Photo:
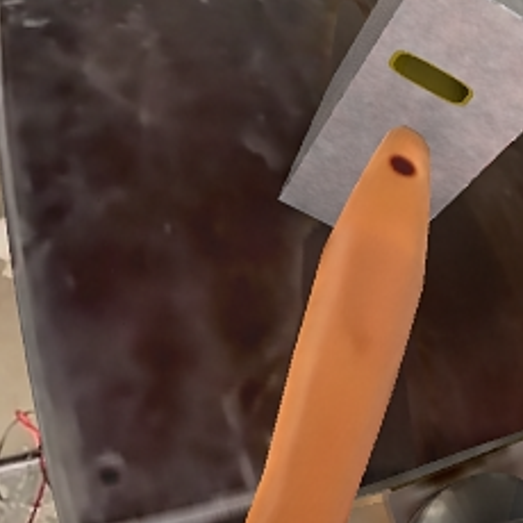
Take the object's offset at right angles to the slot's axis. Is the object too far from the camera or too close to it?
Too far from the camera, by 2.7 mm.

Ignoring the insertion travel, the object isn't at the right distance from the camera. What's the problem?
It's too far from the camera.

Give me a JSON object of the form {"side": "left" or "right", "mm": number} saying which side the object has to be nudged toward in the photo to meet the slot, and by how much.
{"side": "right", "mm": 1.1}

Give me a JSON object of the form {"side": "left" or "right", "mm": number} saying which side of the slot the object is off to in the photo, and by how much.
{"side": "left", "mm": 1.1}

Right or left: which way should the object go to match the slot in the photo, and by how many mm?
Right, 1.1 mm

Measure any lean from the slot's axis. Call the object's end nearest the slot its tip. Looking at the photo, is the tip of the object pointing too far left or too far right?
It's pointing too far left.

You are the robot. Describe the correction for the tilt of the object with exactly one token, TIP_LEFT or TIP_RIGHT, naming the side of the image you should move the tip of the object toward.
TIP_RIGHT

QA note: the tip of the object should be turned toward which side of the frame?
Right

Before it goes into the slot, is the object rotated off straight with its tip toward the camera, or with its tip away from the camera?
It's rotated with its tip away from the camera.
